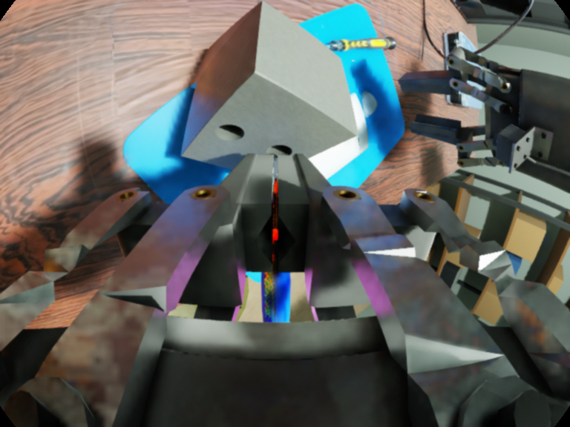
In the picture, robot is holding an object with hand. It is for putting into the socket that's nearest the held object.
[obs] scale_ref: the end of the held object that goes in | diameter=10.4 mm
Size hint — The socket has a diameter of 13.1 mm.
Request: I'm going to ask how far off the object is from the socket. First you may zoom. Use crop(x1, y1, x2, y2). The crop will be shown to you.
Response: crop(190, 120, 360, 290)
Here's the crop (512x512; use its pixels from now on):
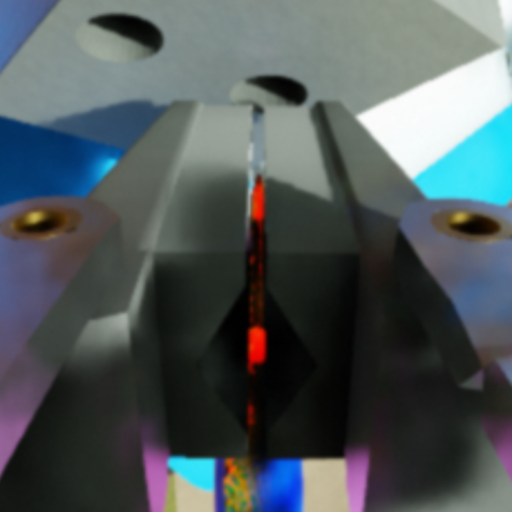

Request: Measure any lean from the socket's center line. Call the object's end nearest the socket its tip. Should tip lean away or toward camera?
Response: toward

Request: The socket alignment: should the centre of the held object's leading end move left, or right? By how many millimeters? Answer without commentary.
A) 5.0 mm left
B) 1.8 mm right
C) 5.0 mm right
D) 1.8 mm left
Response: B

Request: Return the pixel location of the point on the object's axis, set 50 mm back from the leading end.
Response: [258, 484]

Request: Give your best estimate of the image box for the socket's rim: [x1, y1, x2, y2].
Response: [229, 75, 307, 113]

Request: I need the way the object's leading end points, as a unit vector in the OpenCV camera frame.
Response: [-0.02, -0.85, 0.53]

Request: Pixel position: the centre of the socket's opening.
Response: [268, 95]

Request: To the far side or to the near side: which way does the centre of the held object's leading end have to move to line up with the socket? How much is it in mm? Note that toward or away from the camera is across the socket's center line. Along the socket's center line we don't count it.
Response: near side, 0.6 mm

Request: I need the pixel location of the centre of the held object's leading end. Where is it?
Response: [259, 176]

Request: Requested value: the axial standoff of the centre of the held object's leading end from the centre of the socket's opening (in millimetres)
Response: 14.6 mm

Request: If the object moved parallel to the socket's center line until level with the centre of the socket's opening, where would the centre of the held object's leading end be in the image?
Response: [258, 97]
